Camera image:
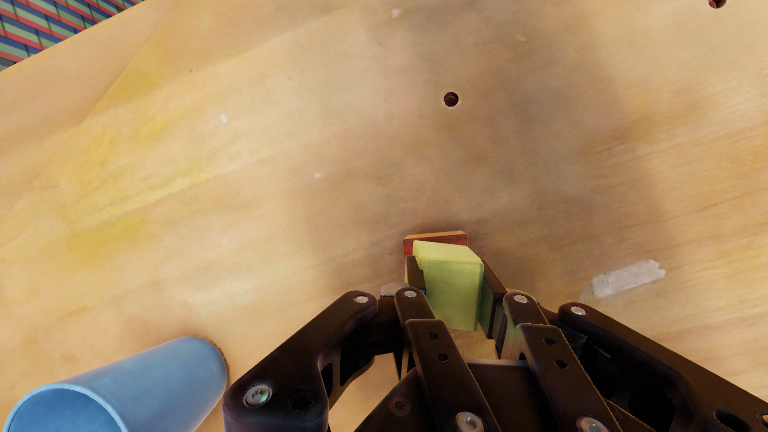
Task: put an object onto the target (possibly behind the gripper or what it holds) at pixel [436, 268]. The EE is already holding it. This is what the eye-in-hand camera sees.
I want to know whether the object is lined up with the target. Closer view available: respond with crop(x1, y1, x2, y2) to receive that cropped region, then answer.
crop(370, 220, 500, 350)
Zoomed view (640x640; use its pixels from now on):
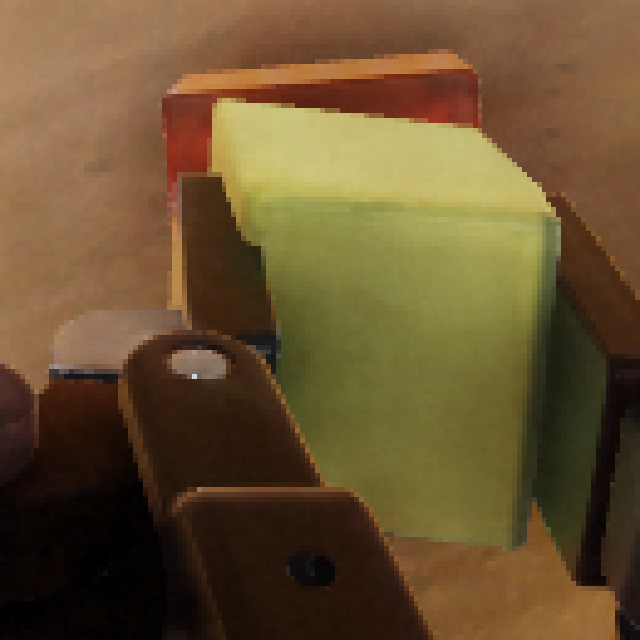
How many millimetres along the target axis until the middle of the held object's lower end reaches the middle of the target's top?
Hard to tell when looking along the axis: roughly 4 to 23 mm. A side view would settle it.
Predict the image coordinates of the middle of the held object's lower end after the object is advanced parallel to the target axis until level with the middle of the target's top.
(334, 240)
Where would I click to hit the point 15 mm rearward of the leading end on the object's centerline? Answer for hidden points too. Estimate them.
(345, 307)
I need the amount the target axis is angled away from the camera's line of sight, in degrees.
11
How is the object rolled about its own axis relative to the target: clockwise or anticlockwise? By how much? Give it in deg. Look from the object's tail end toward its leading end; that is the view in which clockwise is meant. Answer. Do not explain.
9 deg clockwise
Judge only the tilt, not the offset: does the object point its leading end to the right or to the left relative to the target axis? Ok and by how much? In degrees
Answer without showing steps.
2 deg left
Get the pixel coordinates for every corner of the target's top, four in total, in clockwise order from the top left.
(154, 94), (478, 66), (510, 389), (185, 407)
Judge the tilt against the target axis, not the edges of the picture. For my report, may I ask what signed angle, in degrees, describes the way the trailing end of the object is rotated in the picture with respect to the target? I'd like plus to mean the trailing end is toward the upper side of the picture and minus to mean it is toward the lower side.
-11°
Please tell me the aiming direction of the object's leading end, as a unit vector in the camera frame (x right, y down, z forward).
[0.11, -0.21, 0.97]
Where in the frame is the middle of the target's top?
(329, 239)
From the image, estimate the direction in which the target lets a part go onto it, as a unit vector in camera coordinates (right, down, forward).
[0.14, -0.02, 0.99]
